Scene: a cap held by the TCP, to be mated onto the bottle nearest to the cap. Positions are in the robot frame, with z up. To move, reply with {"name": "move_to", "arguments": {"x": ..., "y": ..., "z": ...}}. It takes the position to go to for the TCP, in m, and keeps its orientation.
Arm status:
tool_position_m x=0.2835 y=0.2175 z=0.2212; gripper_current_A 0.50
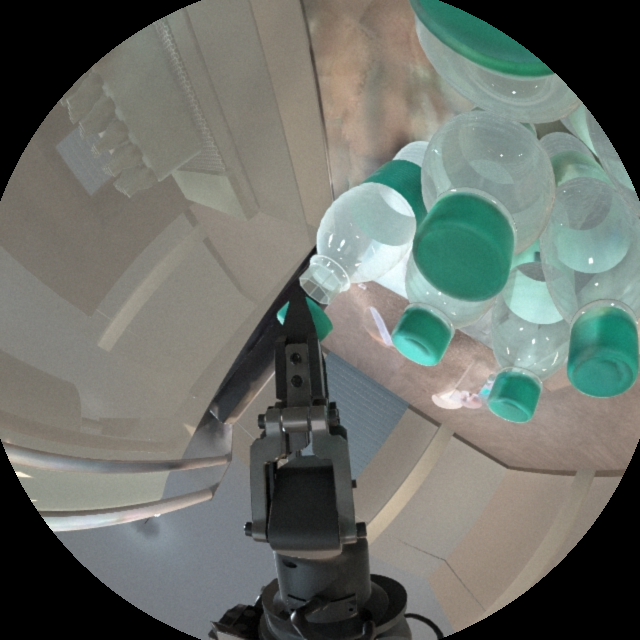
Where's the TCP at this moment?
x=0.2835 y=0.2175 z=0.2212
